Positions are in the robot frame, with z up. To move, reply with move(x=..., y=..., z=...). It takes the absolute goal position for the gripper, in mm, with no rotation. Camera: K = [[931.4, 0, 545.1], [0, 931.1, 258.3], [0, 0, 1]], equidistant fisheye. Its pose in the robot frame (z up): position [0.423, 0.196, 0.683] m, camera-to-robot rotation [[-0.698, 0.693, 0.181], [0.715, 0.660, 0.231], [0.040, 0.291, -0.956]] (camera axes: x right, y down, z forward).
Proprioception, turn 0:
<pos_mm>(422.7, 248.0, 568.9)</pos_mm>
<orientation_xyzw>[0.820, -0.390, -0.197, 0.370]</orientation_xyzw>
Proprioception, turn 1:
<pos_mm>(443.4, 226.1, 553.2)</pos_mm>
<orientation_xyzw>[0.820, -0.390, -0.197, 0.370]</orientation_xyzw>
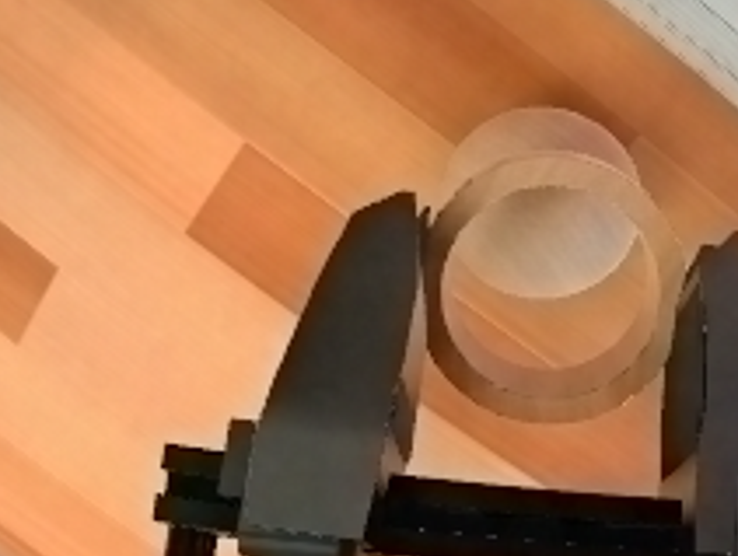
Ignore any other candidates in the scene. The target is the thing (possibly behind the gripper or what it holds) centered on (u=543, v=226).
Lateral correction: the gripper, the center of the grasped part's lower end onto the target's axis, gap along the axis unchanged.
move(x=442.4, y=225.3, z=553.2)
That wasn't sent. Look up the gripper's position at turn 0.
(422.7, 248.0, 568.9)
